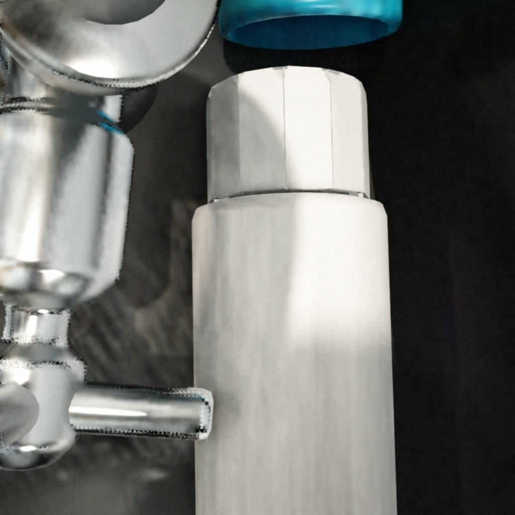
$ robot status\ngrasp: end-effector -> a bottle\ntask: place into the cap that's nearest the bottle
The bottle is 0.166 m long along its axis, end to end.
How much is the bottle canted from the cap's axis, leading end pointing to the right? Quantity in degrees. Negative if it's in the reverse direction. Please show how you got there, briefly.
Leading end at (285, 98)
50 mm back along its center line: (291, 336)
If it were straight, that would be at (287, 323)
The difference has a component of 4.4 px to the right
At about 4.59 px/mm, that's 4.4 / 4.59 = 1.0 mm
Its back end leans asin(1.0 / 50) = 1° that way, so its leading end points to the left
So: -1
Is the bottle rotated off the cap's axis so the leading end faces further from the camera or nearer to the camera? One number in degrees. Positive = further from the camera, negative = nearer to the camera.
15
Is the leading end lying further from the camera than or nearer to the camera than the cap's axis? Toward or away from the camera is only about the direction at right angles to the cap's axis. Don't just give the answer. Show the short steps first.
Leading end at (285, 98), cap at (308, 34)
Gap along the axis ≈ 14.0 mm
Pushed straight in, it lands at (284, 27)
Its miss has a component of 7.5 px nearer to the camera
Scale that way ≈ 1.02 px/mm
Offset = 7.5 / 1.02 = 7.4 mm
So: Nearer
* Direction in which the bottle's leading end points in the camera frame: [-0.02, -1.00, 0.05]
